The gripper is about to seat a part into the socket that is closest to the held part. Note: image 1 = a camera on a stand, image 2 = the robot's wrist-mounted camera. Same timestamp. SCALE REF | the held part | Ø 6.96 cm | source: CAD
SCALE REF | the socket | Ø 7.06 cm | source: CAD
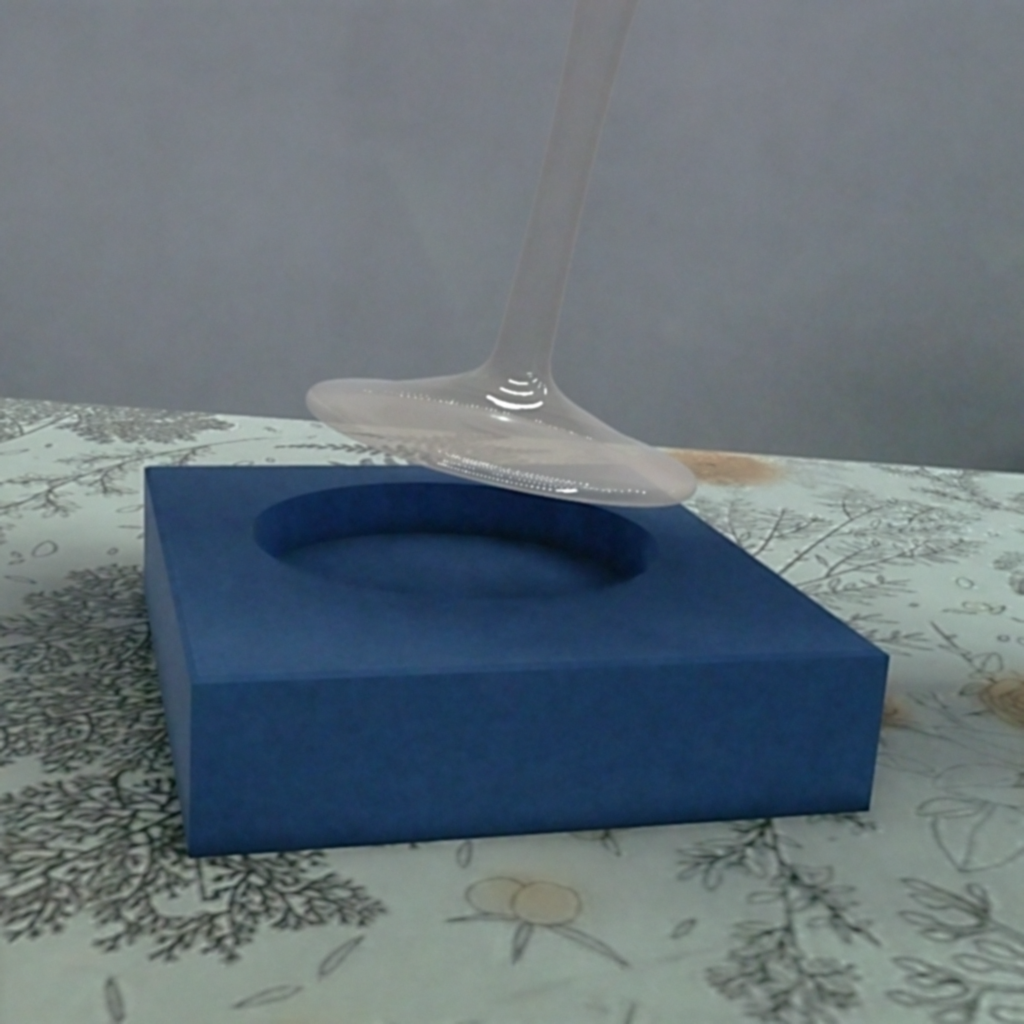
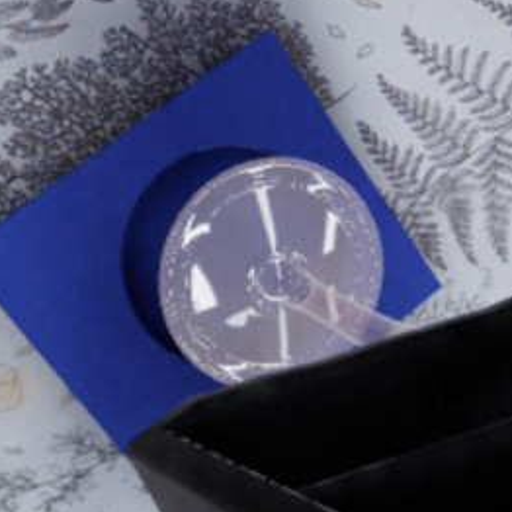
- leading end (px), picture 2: [274, 275]
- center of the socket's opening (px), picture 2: [238, 259]
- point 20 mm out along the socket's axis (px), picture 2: [253, 262]
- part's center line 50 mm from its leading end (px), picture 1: [568, 161]

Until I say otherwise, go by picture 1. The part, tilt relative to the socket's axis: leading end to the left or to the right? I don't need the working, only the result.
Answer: left
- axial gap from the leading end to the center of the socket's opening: 14.6 mm
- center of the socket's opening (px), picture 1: [456, 533]

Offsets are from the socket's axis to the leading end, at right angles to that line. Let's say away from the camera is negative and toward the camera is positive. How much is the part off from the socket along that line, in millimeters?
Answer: -5.6 mm

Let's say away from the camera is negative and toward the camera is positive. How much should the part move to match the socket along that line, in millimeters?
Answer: +5.6 mm

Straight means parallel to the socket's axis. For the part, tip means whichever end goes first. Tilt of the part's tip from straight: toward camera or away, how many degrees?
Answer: Toward, 2°

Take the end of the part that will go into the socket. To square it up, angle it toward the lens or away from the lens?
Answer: Away from the lens
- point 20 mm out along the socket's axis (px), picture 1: [462, 421]
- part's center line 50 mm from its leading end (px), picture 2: [347, 318]
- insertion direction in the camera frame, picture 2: [-0.30, -0.08, 0.95]
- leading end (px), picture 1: [500, 446]
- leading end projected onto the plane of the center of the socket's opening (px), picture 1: [495, 527]
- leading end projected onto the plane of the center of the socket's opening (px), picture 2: [262, 272]
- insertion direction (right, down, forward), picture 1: [-0.06, 0.96, 0.26]

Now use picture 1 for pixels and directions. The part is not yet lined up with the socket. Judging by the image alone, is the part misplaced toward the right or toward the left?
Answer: Toward the right

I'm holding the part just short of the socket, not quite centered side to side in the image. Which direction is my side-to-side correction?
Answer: Leftward.
